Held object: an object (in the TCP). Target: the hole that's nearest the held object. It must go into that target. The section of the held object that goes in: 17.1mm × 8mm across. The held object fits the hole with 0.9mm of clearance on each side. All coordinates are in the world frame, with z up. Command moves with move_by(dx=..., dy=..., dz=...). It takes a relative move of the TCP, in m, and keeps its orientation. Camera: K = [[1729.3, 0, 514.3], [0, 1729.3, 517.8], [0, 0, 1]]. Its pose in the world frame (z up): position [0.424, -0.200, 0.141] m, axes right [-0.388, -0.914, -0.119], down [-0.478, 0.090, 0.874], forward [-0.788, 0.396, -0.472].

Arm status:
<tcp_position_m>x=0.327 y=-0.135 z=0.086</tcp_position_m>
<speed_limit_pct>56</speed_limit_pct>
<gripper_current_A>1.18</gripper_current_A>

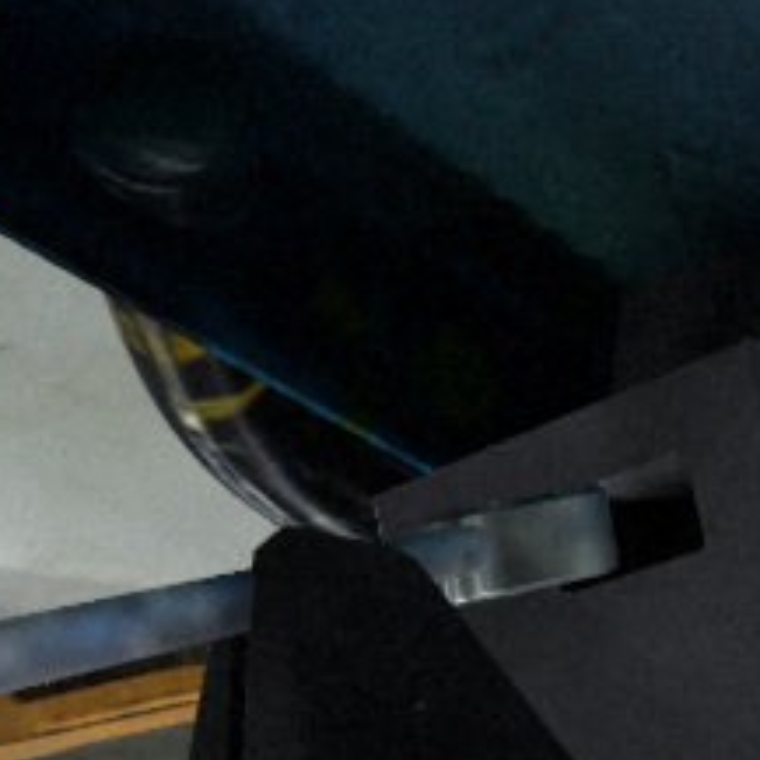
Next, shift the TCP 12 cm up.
move_by(dx=0.000, dy=0.000, dz=0.120)
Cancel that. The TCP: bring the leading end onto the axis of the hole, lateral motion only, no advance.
move_by(dx=0.000, dy=0.000, dz=0.000)
